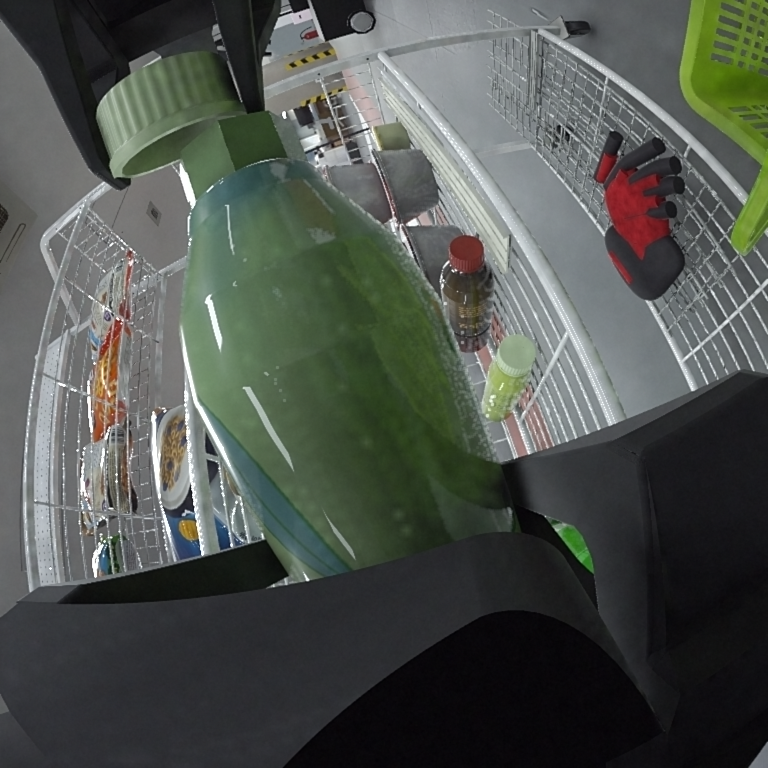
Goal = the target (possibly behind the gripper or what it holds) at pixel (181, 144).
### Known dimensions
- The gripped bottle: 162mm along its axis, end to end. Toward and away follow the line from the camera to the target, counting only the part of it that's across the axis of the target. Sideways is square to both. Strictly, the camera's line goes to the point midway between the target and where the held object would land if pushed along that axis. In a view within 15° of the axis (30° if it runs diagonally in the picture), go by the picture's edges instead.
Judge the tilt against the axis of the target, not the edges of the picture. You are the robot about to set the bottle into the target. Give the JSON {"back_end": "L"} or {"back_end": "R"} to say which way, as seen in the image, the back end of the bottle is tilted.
{"back_end": "L"}
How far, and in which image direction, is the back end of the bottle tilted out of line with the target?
2° to the left
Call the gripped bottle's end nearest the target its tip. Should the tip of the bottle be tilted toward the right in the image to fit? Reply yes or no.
no
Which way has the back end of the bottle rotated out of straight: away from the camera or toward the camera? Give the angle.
Toward the camera, 21°
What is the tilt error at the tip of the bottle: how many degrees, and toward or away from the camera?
21° away from the camera
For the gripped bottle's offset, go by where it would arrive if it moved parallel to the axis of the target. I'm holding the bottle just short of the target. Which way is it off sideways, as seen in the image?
Right.
